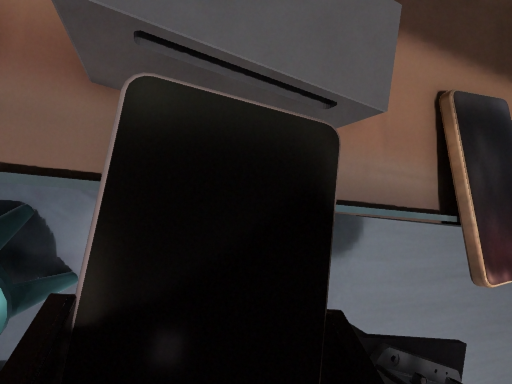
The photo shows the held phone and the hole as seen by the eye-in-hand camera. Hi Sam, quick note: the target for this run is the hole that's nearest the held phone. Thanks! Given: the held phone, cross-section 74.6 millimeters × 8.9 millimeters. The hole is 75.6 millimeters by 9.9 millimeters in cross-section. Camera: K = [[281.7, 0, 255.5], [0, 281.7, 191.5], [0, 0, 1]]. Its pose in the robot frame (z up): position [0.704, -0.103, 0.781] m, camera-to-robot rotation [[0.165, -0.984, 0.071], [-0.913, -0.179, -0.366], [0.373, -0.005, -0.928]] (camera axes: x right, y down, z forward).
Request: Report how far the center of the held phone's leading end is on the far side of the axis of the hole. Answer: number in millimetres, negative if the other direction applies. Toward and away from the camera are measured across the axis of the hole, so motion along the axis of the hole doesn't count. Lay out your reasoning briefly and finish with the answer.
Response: Leading end at [244, 101], hole at [246, 76]
Gap along the axis ≈ 10.9 mm
Pushed straight in, it lands at [249, 71]
Its miss has a component of 5.6 px closer to the camera
Scale that way ≈ 1.36 px/mm
Offset = 5.6 / 1.36 = 4.1 mm
Answer: -4.1
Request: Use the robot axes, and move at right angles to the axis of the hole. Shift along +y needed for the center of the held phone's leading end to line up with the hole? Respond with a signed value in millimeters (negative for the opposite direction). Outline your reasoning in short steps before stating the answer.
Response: Move right ≈ -0.7 mm, along [0.00, -0.96, 0.27]
Move farther from the camera ≈ 4.1 mm, along [0.00, -0.27, -0.96]
y: -0.7 × -0.96 + 4.1 × -0.27 = -0.4 mm
Answer: -0.4
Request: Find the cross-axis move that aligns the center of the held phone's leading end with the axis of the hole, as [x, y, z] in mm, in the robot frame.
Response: [0.0, -0.5, -4.2]
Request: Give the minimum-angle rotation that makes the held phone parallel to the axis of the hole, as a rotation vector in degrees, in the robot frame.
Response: [0, -6, 0]
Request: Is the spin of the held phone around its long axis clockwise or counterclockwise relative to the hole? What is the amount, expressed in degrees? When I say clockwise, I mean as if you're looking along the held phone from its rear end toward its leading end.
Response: Counterclockwise, 5°
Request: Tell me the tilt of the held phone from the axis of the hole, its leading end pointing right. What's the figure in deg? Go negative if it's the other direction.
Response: -1
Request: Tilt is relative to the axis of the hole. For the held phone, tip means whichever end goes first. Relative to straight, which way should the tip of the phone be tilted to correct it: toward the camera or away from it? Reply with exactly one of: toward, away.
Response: toward
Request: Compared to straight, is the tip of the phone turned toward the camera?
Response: No
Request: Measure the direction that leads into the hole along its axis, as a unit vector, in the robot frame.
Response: [1.00, 0.00, 0.00]
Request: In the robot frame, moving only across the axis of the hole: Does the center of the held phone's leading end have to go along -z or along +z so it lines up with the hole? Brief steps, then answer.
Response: Move right ≈ -0.7 mm, along [0.00, -0.96, 0.27]
Move farther from the camera ≈ 4.1 mm, along [0.00, -0.27, -0.96]
z: -0.7 × 0.27 + 4.1 × -0.96 = -4.1 mm
Answer: -z
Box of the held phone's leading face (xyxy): [138, 66, 336, 129]
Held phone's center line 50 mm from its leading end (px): [222, 250]
